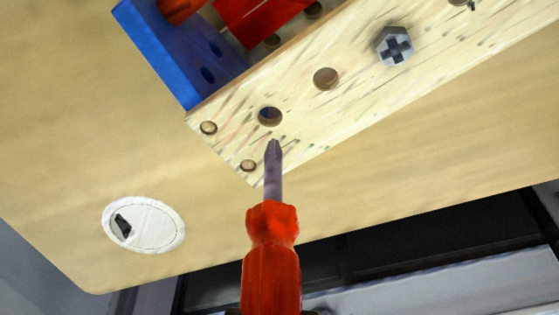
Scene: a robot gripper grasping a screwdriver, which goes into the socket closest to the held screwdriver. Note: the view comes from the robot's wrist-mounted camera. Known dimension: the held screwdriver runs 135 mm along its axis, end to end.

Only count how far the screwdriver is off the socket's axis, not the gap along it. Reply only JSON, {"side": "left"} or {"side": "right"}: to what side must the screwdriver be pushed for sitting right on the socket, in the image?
{"side": "left"}

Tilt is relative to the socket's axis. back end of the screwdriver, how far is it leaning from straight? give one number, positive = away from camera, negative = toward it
+3°

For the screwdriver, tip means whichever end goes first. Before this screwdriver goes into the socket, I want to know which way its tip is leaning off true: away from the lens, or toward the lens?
Toward the lens

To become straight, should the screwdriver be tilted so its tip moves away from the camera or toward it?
It should be tilted so its tip moves away from the camera.
